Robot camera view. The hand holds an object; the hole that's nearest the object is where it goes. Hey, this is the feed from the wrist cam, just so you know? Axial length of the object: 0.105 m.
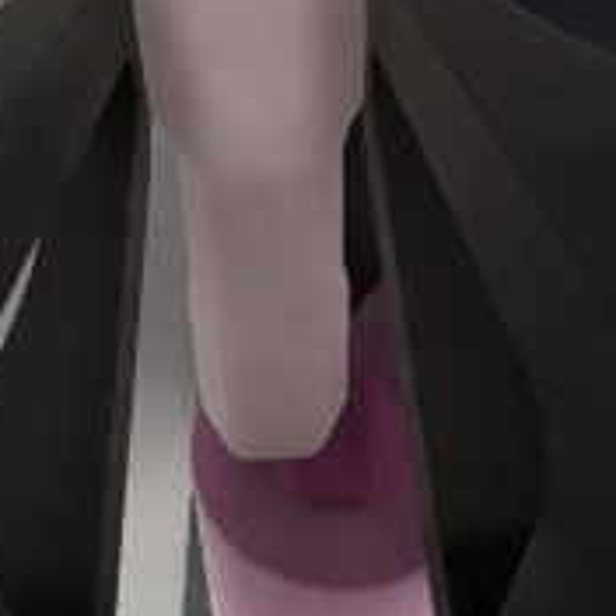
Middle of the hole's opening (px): (337, 434)
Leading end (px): (274, 402)
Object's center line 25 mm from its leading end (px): (267, 271)
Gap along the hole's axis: 3.7 mm
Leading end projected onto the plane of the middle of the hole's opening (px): (275, 418)
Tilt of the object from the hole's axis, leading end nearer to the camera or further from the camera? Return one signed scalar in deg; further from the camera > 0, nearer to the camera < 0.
-2
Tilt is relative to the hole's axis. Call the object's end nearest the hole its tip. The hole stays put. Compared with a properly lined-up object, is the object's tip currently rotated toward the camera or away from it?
The tip is rotated 2° toward the camera.
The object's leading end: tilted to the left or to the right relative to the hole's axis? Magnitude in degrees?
0°
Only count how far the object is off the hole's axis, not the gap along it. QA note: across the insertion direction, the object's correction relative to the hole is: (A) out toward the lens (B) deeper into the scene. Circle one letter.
A
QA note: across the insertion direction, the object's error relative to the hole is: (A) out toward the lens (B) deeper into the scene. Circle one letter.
B
